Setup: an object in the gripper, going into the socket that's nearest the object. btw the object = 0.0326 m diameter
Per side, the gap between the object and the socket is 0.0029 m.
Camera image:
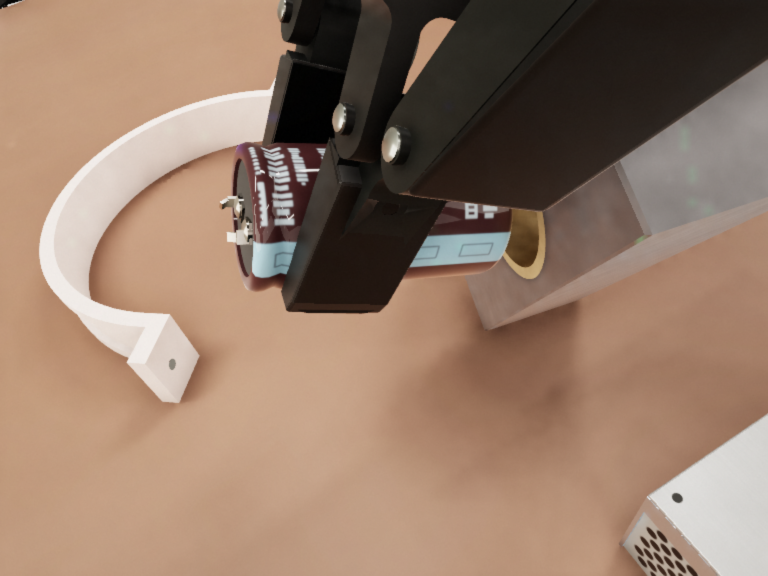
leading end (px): (477, 211)
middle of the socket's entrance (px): (504, 198)
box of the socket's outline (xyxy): [476, 125, 538, 267]
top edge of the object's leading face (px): (472, 150)
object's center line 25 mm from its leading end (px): (390, 214)
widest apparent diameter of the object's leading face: 125 px
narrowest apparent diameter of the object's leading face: 68 px
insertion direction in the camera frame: [0.95, -0.31, 0.08]
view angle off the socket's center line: 71 deg
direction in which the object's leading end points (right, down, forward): [0.92, -0.08, 0.39]
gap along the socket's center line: 8.4 mm
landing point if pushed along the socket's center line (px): (507, 202)
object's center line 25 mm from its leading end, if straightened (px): (387, 240)

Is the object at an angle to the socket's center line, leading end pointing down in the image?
yes

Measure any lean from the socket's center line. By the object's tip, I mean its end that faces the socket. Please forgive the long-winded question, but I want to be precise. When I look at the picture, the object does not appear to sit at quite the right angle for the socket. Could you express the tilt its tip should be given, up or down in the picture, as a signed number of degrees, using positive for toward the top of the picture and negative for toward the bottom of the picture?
+14°

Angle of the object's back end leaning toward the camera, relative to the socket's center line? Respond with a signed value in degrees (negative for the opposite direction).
18

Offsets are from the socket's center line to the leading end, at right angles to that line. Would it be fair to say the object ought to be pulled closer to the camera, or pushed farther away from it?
pushed

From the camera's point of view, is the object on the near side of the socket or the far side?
The near side.
